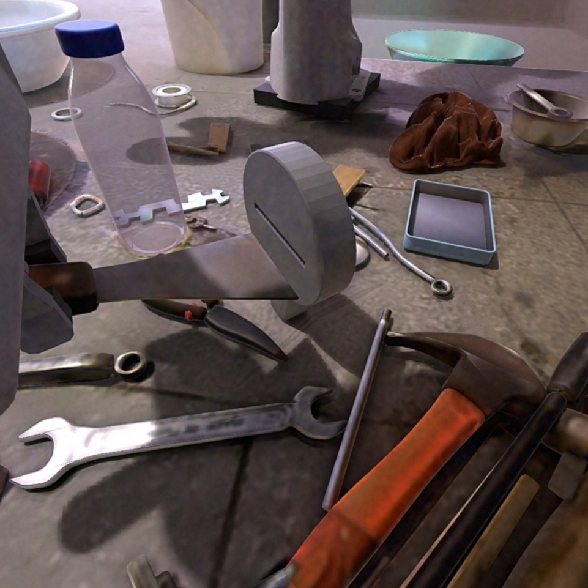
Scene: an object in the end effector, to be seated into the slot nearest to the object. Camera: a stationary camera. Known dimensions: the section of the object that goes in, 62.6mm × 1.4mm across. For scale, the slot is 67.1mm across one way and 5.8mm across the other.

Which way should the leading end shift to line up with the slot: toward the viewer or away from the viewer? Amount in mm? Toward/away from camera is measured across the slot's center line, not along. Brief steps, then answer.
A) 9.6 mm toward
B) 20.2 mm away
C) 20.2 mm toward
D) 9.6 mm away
Leading end at (273, 263), slot at (277, 232)
Gap along the axis ≈ 17.5 mm
Pushed straight in, it lands at (298, 253)
Its miss has a component of 12.5 px toward the viewer
Scale that way ≈ 0.62 px/mm
Offset = 12.5 / 0.62 = 20.2 mm
Answer: B
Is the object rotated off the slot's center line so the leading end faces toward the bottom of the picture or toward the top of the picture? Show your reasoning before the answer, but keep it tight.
Leading end at (273, 263)
50 mm back along its center line: (189, 274)
If it were straight, that would be at (191, 295)
The difference has a component of 21.0 px toward the top of the picture
At about 1.91 px/mm, that's 21.0 / 1.91 = 11.0 mm
Its back end leans asin(11.0 / 50) = 13° that way, so its leading end points toward the bottom of the picture
Answer: down
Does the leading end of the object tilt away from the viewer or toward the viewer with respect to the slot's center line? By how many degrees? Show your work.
If it were straight, the object would be seen about 70° from end-on
It's seen about 61° from end-on
Its back end leans 70 - 61 = 9° toward the viewer, so its leading end points away from the viewer
Answer: 9° away
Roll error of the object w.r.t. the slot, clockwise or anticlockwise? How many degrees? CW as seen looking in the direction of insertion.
3° anticlockwise
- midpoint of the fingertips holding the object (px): (53, 305)
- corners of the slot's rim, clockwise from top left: (254, 201), (305, 262), (304, 268), (254, 208)
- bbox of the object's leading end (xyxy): [251, 232, 299, 299]
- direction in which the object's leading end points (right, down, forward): [0.83, -0.13, 0.55]
